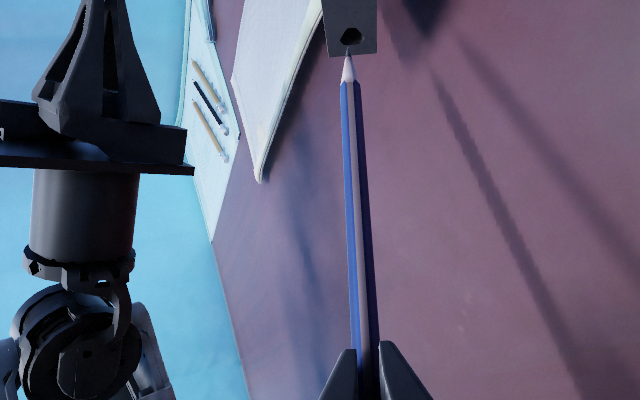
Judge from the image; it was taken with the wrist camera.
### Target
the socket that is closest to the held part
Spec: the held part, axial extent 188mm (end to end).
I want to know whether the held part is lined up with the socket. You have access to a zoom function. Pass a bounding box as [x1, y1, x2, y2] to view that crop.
[260, 0, 390, 130]
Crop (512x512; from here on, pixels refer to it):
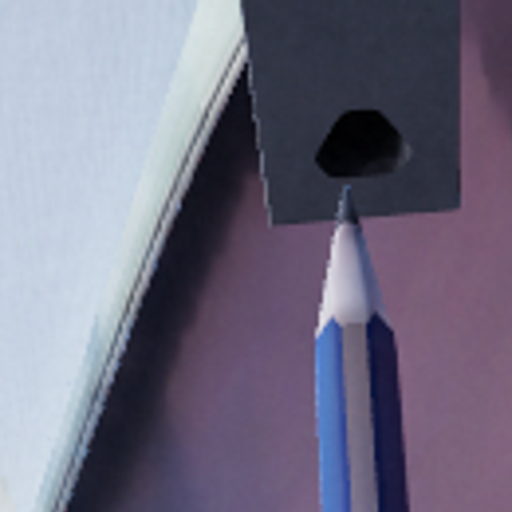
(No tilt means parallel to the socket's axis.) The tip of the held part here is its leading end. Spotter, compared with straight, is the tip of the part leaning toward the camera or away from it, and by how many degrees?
Away from the camera, 5°
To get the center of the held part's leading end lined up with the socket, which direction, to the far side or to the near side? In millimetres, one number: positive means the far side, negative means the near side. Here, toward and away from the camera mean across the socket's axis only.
2
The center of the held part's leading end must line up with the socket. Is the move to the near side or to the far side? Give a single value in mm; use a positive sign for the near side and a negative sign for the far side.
-2
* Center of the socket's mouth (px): (362, 147)
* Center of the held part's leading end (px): (345, 187)
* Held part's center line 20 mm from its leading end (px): (355, 347)
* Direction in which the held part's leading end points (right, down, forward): [-0.01, -0.86, 0.50]
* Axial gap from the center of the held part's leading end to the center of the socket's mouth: 7 mm
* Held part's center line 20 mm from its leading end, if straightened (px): (353, 360)
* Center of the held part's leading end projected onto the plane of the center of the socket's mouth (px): (343, 130)
